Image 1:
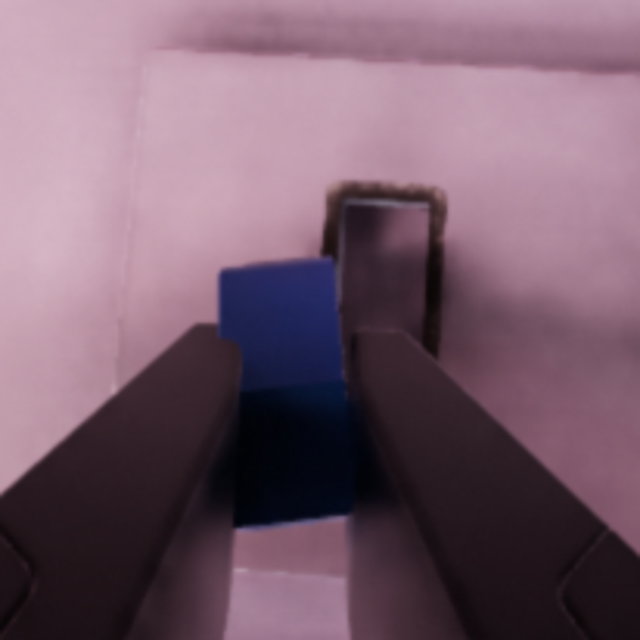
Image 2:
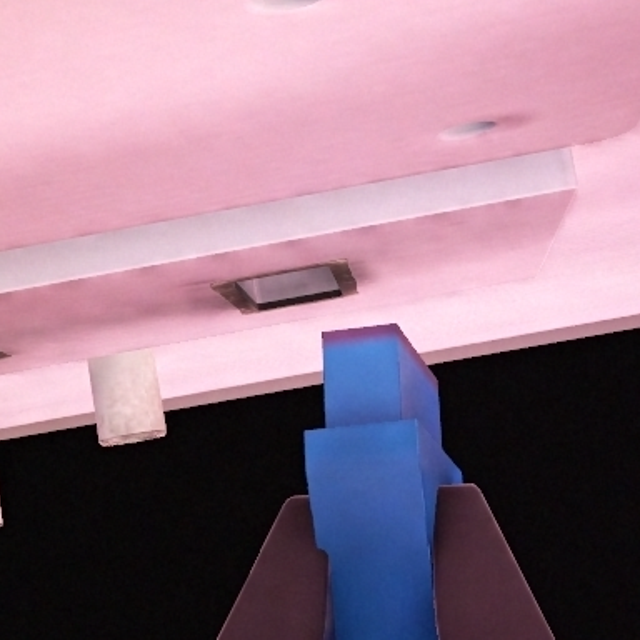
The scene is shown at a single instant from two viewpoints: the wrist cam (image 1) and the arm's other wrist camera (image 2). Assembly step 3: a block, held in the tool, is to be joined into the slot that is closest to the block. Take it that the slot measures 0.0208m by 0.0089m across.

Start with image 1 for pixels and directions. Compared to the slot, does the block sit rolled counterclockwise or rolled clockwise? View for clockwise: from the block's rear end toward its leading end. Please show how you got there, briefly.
Across its leading end, its midline runs from (253, 364) to (325, 356)
Matched to the slot, that would run from (253, 358) to (325, 362)
So it's rolled about 9° counterclockwise
Final answer: counterclockwise
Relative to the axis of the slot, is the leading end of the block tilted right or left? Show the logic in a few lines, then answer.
Leading end at (289, 360)
20 mm back along its center line: (288, 427)
If it were straight, that would be at (261, 367)
The difference has a component of 27.0 px right
At about 13.19 px/mm, that's 27.0 / 13.19 = 2.0 mm
Its rear end leans asin(2.0 / 20) = 6° that way, so its leading end points left
Final answer: left
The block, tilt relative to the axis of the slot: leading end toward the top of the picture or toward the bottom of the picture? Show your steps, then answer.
Leading end at (289, 360)
20 mm back along its center line: (288, 427)
If it were straight, that would be at (261, 367)
The difference has a component of 59.6 px toward the bottom of the picture
At about 13.67 px/mm, that's 59.6 / 13.67 = 4.4 mm
Its rear end leans asin(4.4 / 20) = 13° that way, so its leading end points toward the top of the picture
Final answer: up
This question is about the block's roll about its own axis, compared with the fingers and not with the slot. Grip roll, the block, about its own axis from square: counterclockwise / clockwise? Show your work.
Across its leading end, its midline runs from (253, 364) to (325, 356)
Square in the fingers, that would run from (252, 359) to (325, 361)
So it's rolled about 8° counterclockwise
Final answer: counterclockwise
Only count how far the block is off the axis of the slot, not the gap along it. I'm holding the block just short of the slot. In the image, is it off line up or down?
down
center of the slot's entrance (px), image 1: (379, 306)
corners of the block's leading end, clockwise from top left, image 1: (243, 263), (315, 255), (334, 456), (263, 465)
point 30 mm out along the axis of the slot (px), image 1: (363, 302)
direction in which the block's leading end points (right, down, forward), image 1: [-0.07, -0.02, 1.00]
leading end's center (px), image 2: (382, 357)
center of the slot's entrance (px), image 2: (290, 289)
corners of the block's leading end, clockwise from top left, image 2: (321, 331), (396, 322), (437, 380), (370, 387)
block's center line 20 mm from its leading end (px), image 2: (394, 583)
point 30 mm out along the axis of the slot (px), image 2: (346, 611)
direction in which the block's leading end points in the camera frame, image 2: [-0.04, -0.94, 0.34]
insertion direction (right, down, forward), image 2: [-0.17, -0.97, 0.14]
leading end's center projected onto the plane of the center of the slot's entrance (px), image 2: (366, 267)
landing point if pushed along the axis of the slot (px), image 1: (298, 358)
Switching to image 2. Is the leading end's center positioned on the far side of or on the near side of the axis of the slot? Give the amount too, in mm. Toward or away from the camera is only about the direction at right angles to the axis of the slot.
near side, 5.7 mm
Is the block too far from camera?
No
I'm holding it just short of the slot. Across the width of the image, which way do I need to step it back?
To the left.
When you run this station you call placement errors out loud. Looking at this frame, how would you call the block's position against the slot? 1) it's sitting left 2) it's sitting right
2
